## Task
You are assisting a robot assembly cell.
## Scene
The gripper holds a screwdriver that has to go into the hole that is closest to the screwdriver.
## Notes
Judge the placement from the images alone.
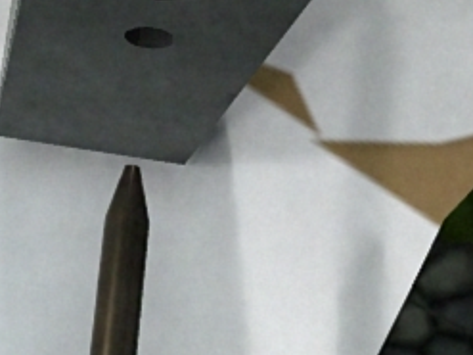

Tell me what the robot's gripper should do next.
Tilt the screwdriver's rear end 3° nearer to the camera, pivoting on its leading end. Shift the screwdriver 0.5 mm to the right and 2.2 mm nearer to the camera. Then push it straight in.
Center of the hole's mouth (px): (149, 38)
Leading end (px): (132, 166)
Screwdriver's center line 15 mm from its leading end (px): (120, 285)
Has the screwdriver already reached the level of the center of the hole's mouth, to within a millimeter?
No
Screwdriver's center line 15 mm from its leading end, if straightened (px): (120, 284)
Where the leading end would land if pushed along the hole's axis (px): (145, 44)
